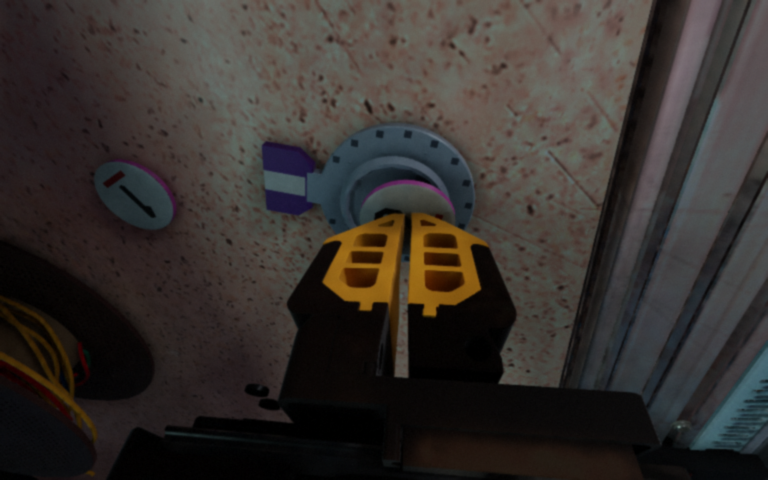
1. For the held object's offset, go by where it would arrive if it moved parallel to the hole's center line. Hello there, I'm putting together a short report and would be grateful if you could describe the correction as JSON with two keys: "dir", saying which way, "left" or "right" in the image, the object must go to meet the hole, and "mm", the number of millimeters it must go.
{"dir": "left", "mm": 6.2}

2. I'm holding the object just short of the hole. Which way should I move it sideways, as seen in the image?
Left.

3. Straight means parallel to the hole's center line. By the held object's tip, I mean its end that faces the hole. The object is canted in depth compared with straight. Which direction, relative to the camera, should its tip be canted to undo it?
Away from the camera

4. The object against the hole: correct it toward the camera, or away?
away

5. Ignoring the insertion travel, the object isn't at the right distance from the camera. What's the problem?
It's too close to the camera.
